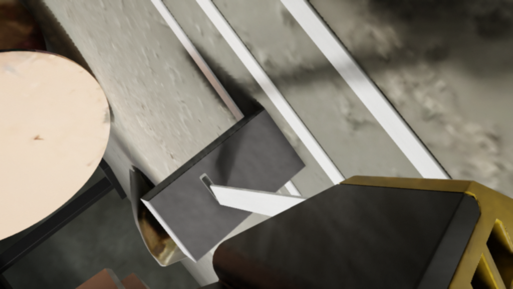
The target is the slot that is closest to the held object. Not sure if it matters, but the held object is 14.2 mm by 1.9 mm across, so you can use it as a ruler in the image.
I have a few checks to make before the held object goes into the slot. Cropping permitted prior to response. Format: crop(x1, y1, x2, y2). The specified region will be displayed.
crop(160, 150, 260, 250)
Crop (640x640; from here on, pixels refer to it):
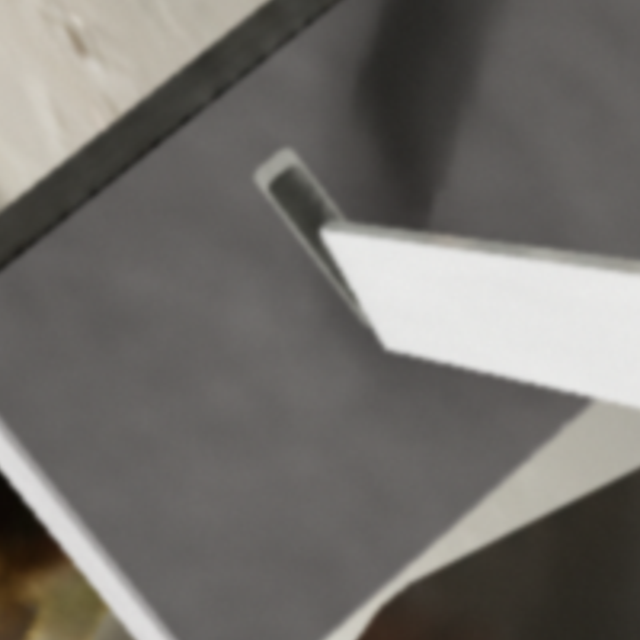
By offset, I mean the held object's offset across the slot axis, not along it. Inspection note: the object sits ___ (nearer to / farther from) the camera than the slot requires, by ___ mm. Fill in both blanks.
Farther from, 2.7 mm
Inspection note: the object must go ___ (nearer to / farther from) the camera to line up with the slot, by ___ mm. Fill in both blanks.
Nearer to, 2.7 mm
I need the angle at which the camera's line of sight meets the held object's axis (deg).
21.4°
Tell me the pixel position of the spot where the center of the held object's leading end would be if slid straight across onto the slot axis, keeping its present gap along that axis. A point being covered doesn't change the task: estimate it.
[340, 238]
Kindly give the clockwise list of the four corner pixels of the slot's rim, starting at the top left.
[264, 186], [295, 160], [392, 288], [362, 314]
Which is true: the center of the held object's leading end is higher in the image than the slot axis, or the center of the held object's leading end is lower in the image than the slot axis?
Lower
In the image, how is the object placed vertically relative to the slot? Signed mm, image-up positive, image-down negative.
-4.2 mm
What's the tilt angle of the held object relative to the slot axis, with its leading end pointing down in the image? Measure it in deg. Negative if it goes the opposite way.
-0.7
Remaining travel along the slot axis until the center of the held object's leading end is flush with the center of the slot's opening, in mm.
4.2 mm
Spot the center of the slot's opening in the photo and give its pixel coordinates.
[328, 237]
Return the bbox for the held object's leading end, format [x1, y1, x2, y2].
[317, 218, 402, 351]
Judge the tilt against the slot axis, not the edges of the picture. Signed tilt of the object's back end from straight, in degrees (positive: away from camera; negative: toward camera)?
+5.4°
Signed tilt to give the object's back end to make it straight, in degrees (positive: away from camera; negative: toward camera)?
-5.4°
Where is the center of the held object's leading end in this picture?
[360, 285]
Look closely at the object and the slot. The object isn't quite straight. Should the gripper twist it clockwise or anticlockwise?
anticlockwise
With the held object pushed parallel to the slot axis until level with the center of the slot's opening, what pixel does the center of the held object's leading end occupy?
[348, 283]
